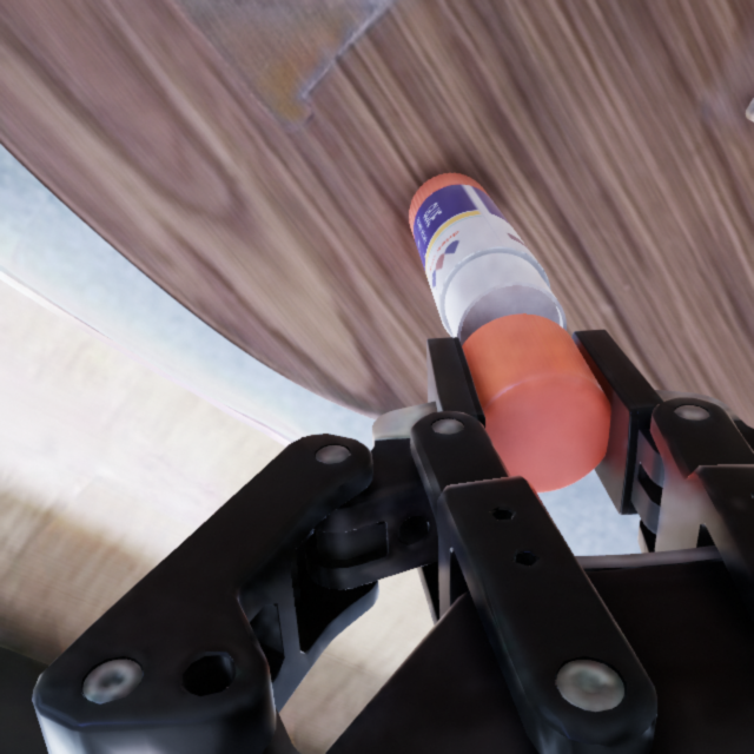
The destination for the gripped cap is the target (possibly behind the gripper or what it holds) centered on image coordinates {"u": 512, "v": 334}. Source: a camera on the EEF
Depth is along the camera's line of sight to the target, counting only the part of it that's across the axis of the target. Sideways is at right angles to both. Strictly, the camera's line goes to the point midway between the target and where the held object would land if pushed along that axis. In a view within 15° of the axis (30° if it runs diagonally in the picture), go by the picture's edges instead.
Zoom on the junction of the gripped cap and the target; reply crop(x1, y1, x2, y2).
crop(310, 200, 600, 490)
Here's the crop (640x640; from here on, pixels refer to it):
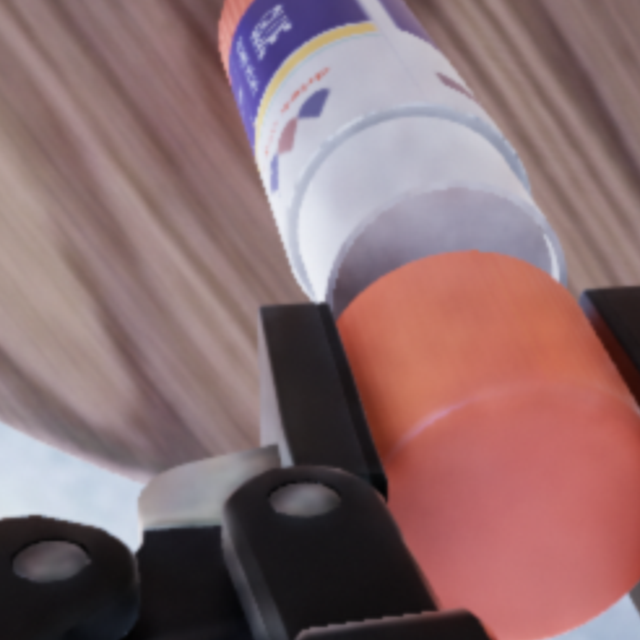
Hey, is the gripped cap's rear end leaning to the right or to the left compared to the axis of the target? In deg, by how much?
Left, 1 deg
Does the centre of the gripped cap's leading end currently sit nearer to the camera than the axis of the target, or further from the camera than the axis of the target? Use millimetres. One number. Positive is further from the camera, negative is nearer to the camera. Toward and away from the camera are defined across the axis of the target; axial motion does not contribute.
5.2
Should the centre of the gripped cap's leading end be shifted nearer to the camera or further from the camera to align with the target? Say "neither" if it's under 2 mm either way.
Nearer
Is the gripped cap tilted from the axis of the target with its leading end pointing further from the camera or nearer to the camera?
Nearer
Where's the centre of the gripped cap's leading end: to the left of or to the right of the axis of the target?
Left
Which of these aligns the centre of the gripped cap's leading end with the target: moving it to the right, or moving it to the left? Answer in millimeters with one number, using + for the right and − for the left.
2.8
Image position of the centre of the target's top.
(446, 295)
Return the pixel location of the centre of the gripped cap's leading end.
(454, 377)
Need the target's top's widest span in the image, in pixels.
249 px
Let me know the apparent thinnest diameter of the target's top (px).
217 px
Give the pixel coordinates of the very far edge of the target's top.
(493, 391)
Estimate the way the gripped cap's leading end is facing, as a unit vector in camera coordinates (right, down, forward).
[-0.06, -0.48, 0.87]
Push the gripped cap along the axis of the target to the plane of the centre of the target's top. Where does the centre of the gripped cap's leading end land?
(441, 350)
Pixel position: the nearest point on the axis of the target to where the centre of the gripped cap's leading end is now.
(460, 321)
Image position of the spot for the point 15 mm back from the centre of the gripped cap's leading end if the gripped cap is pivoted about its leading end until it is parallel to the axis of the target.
(490, 453)
